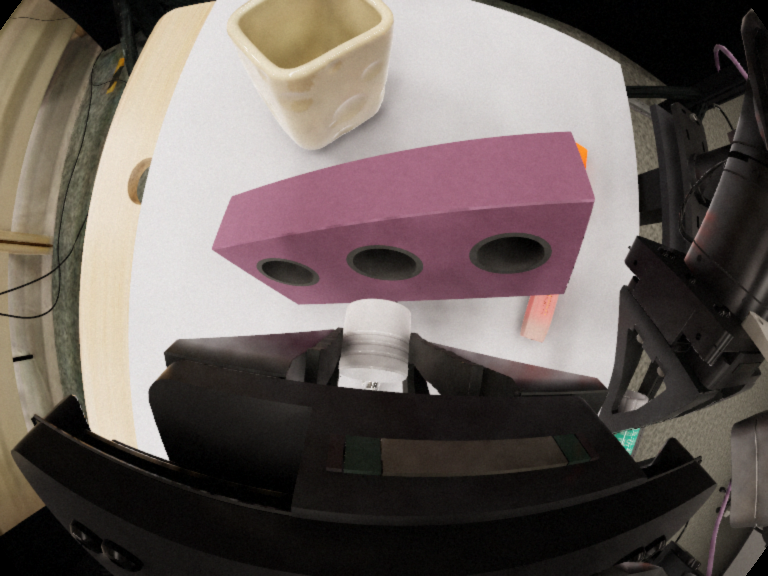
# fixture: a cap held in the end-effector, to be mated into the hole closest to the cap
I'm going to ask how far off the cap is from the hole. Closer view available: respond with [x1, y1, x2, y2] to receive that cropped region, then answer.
[280, 190, 470, 380]
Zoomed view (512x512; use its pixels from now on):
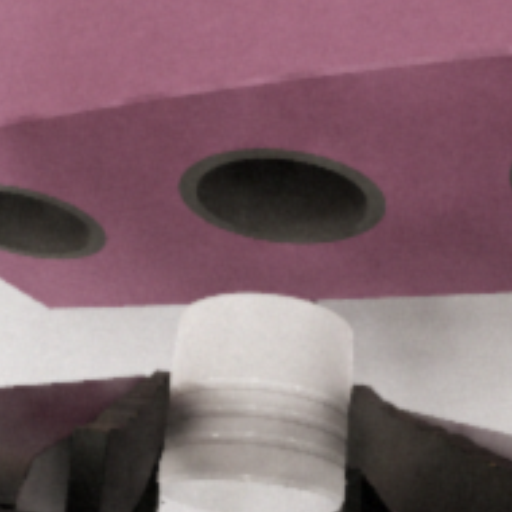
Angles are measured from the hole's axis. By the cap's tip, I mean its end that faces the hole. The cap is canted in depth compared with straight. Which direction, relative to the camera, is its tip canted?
Away from the camera
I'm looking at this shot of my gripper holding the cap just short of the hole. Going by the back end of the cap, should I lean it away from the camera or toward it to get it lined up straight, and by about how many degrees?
Away from the camera, 5°
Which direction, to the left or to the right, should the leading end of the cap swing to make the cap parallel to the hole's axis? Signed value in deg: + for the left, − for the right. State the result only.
-1
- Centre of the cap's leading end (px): (266, 330)
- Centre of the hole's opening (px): (281, 201)
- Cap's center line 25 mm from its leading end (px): (249, 500)
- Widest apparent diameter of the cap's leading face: 174 px
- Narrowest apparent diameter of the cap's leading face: 68 px
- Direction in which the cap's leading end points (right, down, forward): [0.08, -0.88, 0.46]
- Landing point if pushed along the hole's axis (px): (280, 203)
